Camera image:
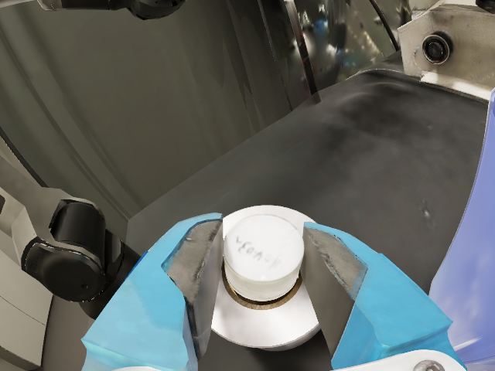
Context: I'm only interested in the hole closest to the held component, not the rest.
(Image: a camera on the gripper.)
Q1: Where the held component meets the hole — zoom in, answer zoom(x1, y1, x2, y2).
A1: zoom(220, 200, 360, 340)
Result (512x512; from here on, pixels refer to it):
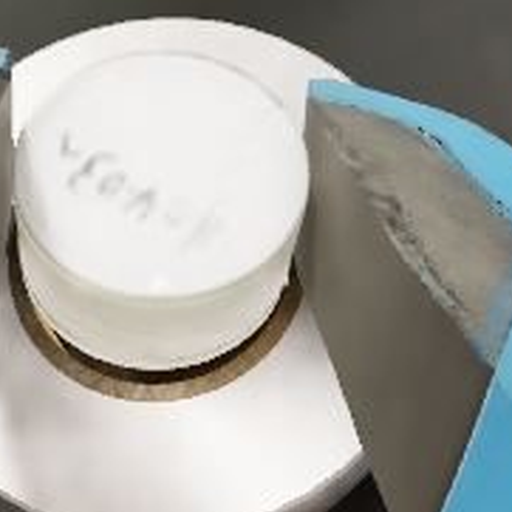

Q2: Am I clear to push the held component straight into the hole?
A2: Not yet. Tilt the held component's back end 9 degrees to the left and 7 degrees nearer to the camera, pivoting on its leading end. Then slide it straight in.

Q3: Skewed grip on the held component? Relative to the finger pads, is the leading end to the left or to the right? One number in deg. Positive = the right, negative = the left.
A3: 0
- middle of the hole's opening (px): (156, 254)
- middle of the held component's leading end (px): (155, 243)
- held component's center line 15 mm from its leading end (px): (158, 193)
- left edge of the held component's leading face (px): (21, 269)
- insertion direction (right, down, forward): [0.14, 0.62, 0.77]
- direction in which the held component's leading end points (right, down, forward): [0.02, 0.73, 0.68]
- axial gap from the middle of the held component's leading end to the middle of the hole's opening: 4.9 mm
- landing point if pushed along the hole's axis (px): (158, 253)
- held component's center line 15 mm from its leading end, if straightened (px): (145, 209)
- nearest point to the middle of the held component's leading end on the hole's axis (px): (153, 244)
